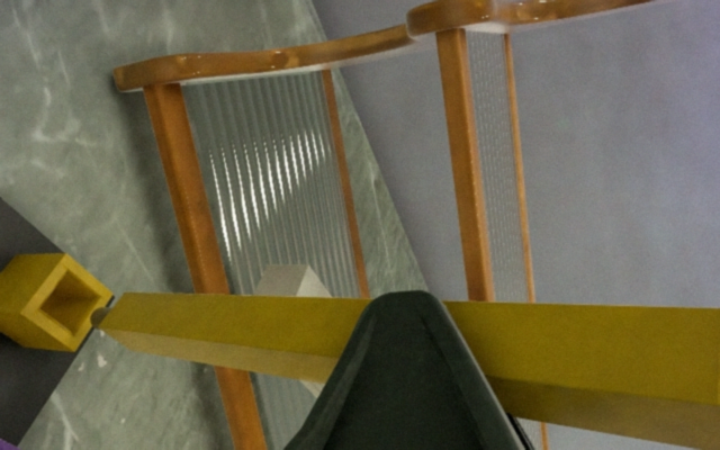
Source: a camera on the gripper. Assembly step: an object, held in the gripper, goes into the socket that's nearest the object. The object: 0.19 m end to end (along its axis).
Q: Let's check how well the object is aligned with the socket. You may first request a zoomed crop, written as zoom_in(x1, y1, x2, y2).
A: zoom_in(10, 230, 200, 420)
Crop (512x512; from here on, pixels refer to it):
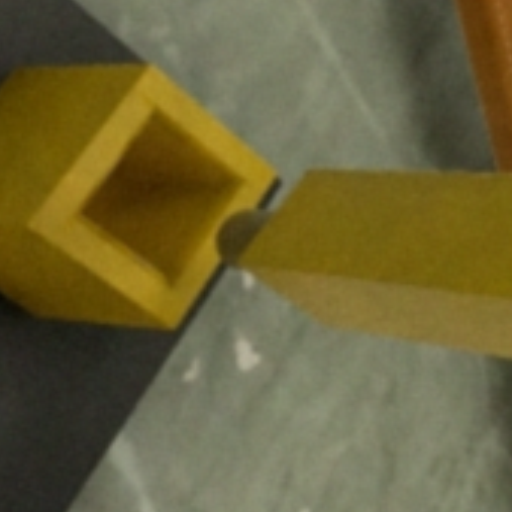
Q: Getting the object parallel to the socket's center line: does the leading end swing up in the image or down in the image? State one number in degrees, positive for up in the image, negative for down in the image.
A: -0.9
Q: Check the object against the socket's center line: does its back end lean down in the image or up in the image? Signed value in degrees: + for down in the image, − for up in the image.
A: 0.9
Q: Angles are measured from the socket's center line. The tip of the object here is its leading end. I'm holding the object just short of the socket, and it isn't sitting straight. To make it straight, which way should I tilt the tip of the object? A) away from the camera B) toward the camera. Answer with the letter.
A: B
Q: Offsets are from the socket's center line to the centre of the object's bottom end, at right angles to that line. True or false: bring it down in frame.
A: False
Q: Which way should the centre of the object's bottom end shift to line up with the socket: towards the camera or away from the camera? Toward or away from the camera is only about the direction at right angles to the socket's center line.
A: Towards
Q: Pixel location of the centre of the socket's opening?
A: (163, 197)
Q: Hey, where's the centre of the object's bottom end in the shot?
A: (237, 238)
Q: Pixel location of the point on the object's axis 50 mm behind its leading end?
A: (437, 258)
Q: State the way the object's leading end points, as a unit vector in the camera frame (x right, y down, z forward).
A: [-0.76, 0.07, 0.65]
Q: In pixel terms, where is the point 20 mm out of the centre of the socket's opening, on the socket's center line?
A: (264, 200)
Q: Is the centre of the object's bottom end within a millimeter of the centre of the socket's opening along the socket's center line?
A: No
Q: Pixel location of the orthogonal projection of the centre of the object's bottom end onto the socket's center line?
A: (222, 199)
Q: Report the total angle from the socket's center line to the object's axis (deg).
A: 14.0°
